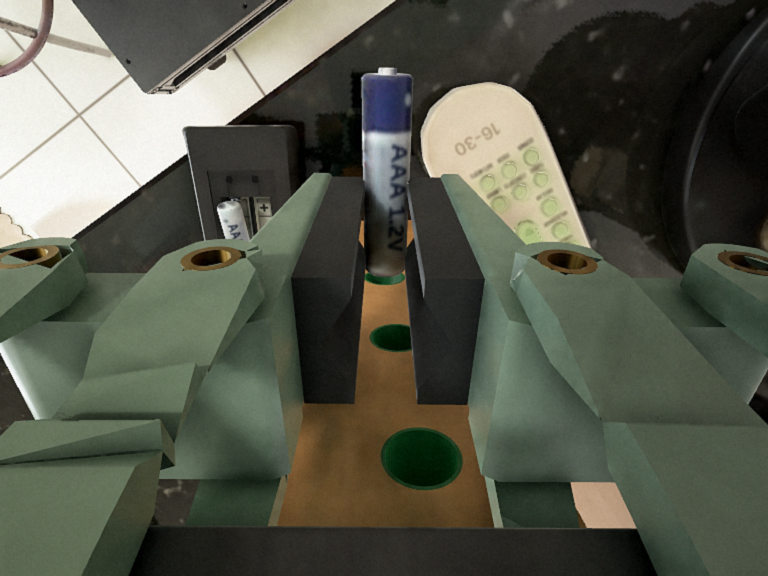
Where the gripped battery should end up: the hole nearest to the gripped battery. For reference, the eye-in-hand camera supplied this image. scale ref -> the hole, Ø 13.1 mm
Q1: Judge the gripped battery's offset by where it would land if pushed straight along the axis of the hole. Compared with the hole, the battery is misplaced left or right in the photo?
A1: Left

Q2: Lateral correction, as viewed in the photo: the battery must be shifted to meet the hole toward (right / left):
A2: Right

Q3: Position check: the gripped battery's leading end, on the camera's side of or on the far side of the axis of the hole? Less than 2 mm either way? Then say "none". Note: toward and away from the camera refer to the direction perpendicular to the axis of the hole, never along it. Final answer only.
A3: none

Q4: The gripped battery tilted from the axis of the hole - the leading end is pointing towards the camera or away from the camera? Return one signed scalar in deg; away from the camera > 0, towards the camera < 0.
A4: 5

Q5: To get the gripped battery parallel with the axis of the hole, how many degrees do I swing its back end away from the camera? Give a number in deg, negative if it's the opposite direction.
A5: 5

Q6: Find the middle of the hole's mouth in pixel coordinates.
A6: x=396, y=337

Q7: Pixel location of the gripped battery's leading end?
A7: x=385, y=269

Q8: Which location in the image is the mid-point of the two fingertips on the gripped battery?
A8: x=385, y=225

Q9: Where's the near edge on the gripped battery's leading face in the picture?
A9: x=384, y=279

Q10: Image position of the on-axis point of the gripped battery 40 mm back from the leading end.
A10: x=387, y=93

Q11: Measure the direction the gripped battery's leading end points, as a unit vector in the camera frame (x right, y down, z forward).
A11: [-0.01, 0.87, 0.49]

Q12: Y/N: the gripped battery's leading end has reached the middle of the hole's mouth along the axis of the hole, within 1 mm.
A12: No

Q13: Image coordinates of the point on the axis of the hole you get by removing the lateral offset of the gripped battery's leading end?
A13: x=398, y=270

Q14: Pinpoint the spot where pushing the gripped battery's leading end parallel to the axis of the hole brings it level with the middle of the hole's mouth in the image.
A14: x=384, y=336

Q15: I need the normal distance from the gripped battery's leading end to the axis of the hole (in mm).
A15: 3.3 mm
